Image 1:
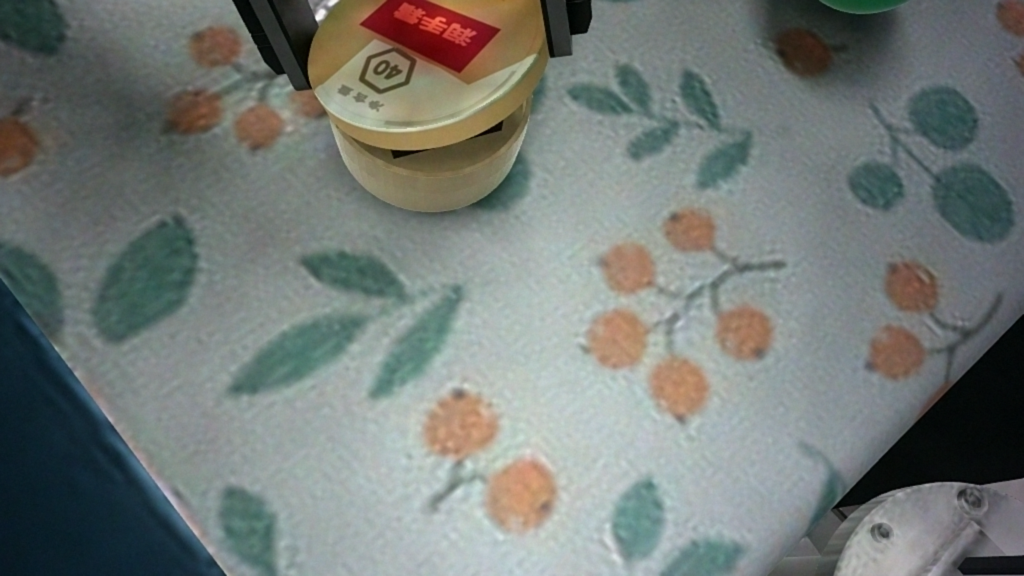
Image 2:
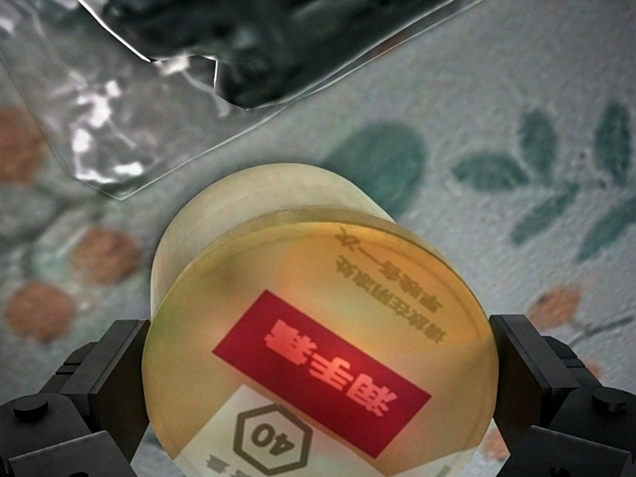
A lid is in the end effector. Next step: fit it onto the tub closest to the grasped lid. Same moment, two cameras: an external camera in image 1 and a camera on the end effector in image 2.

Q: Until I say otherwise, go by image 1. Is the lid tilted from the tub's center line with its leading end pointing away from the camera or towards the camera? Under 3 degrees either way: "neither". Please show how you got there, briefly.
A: Leading end at (433, 59)
10 mm back along its center line: (424, 34)
If it were straight, that would be at (434, 37)
The difference has a component of 4.4 px away from the camera
At about 2.69 px/mm, that's 4.4 / 2.69 = 1.6 mm
Its rear end leans asin(1.6 / 10) = 9° that way, so its leading end points towards the camera
So: towards
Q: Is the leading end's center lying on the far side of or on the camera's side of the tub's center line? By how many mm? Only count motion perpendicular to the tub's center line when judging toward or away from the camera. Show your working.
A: Image 1: leading end at (433, 59), tub at (430, 86)
Image 2: leading end at (320, 365), tub at (300, 332)
Let g be the gap along the axis, d the offset away from image 1's camera, and s the offset to the right in image 1
s ≈ 0.8 mm
In image 1 it looks 8.3 mm out along the axis: 0.59 g + 0.81 d = 8.3
In image 2 it looks 8.3 mm out along the axis: 0.65 g - 0.73 d + 0.23 s = 8.3
Solving: g = 13.2 mm, d = 0.6 mm
So: 0.6 mm to the far side
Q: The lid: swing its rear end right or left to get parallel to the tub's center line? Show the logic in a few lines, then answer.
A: Leading end at (433, 59)
10 mm back along its center line: (424, 34)
If it were straight, that would be at (434, 37)
The difference has a component of 9.6 px left
At about 3.35 px/mm, that's 9.6 / 3.35 = 2.9 mm
Its rear end leans asin(2.9 / 10) = 17° that way, so its leading end points right
So: right
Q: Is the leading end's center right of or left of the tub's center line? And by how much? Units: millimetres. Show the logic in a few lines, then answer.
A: Leading end at (433, 59), tub at (430, 86)
Gap along the axis ≈ 13.2 mm
Pushed straight on, it lands at (432, 85)
Its miss has a component of 2.4 px right
Scale that way ≈ 3.06 px/mm
Offset = 2.4 / 3.06 = 0.8 mm
So: 0.8 mm right
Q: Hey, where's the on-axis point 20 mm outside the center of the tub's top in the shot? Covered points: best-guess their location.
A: (431, 46)
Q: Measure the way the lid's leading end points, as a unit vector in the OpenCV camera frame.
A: [0.18, 0.50, 0.85]
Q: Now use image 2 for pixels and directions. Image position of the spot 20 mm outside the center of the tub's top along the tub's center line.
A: (326, 388)
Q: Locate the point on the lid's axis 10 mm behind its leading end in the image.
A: (320, 390)
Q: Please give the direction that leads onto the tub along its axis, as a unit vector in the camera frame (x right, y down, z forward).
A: [-0.29, -0.48, 0.83]
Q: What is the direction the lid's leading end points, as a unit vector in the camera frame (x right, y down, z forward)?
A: [0.00, -0.36, 0.93]
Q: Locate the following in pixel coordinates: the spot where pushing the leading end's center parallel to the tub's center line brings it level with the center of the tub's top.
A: (303, 330)
